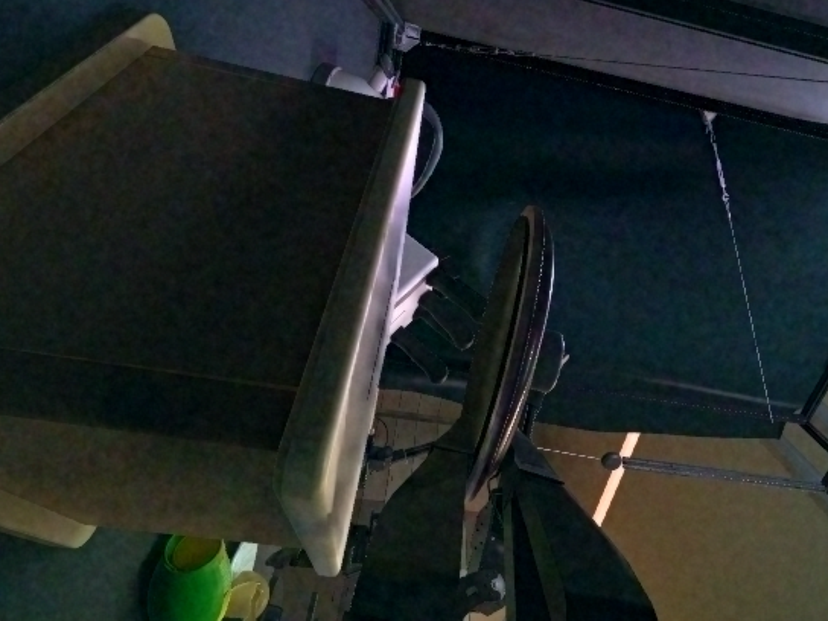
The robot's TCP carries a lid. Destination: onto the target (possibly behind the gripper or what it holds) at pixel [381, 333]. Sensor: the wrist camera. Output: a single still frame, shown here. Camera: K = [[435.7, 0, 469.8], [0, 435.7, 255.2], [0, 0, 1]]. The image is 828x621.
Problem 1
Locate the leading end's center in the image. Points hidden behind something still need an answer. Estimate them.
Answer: (486, 341)
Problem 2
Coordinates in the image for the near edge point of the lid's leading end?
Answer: (506, 340)
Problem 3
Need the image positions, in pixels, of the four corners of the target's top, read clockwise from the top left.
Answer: (427, 74), (397, 293), (338, 579), (322, 489)
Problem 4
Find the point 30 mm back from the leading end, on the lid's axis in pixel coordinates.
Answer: (554, 359)
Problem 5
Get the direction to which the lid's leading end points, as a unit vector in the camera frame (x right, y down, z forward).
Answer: [-0.97, -0.26, -0.01]
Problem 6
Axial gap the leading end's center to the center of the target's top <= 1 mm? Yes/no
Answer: no
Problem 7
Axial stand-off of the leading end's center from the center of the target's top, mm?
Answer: 43.9 mm
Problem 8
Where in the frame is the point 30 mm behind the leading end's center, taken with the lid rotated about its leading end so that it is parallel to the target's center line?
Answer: (554, 351)
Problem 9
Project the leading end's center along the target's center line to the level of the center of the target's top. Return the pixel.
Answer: (383, 325)
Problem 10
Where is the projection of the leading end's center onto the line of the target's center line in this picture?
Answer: (486, 349)
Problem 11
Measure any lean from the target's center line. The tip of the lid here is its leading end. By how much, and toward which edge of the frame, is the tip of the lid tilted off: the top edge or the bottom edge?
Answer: 6° toward the top edge
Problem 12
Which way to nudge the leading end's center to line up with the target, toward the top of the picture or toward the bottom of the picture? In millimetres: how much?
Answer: down, 3.4 mm
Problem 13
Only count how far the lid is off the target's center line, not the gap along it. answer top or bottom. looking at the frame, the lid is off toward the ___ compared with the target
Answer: top
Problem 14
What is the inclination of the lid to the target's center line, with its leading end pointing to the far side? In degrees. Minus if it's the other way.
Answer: +5
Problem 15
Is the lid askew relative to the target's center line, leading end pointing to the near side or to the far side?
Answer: far side
